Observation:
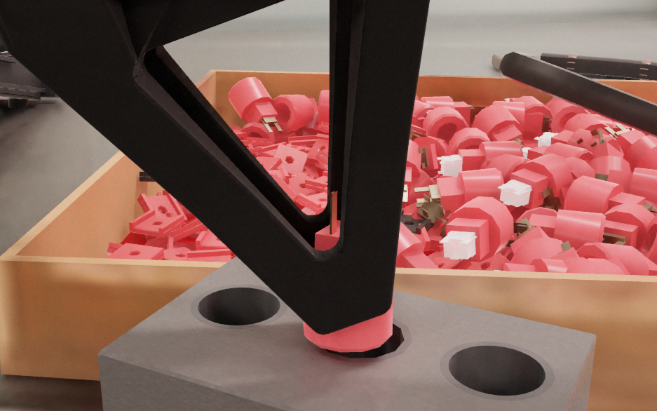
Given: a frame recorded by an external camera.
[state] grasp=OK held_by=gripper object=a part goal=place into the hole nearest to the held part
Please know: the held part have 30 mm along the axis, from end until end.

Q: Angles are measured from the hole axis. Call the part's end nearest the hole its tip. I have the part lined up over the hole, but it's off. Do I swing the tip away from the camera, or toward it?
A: Away from the camera.

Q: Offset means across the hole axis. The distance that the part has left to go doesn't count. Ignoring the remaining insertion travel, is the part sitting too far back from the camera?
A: No.

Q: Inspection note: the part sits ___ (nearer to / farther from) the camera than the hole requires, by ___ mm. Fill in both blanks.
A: Nearer to, 3.6 mm

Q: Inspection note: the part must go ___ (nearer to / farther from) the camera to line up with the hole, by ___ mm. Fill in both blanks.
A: Farther from, 3.6 mm

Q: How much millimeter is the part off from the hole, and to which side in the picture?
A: 2.3 mm to the left
